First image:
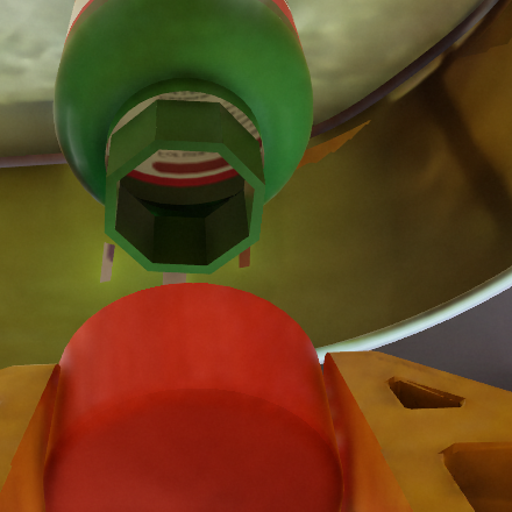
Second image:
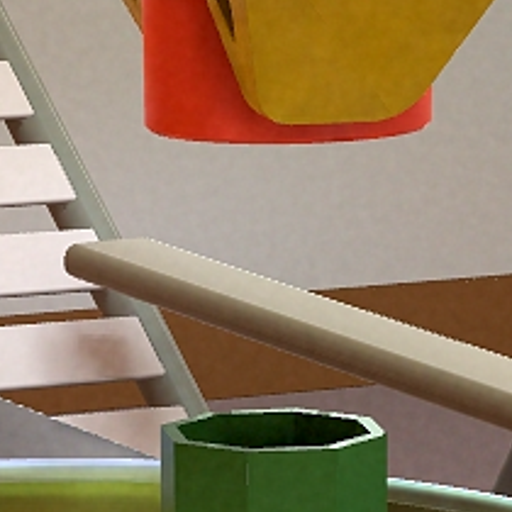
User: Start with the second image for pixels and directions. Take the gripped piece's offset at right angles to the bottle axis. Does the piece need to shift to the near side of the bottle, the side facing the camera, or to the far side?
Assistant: near
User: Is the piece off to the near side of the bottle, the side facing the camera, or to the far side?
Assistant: far
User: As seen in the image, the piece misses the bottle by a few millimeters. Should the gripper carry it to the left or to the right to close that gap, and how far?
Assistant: To the left, 1.4 mm
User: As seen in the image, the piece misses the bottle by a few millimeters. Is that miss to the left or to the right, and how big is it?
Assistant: To the right, 1.4 mm
